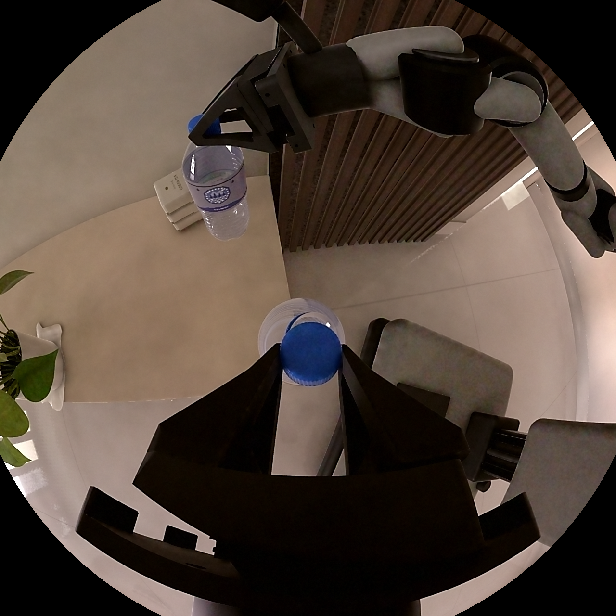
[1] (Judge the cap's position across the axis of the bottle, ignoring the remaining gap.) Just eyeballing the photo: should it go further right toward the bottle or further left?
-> It should go further right.

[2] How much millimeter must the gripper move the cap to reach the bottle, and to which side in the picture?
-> 3.0 mm to the right

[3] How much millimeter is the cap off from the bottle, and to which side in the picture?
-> 3.0 mm to the left

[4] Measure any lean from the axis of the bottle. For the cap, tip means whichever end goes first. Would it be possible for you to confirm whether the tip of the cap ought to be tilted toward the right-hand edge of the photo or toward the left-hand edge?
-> It ought to be tilted toward the left-hand edge.

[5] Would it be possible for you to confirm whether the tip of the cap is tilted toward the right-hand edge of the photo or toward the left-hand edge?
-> It is tilted toward the right-hand edge.

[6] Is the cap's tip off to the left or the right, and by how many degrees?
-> The right, 8°

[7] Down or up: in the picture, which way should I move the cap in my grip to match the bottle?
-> up

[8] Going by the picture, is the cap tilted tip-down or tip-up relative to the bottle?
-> tip-down
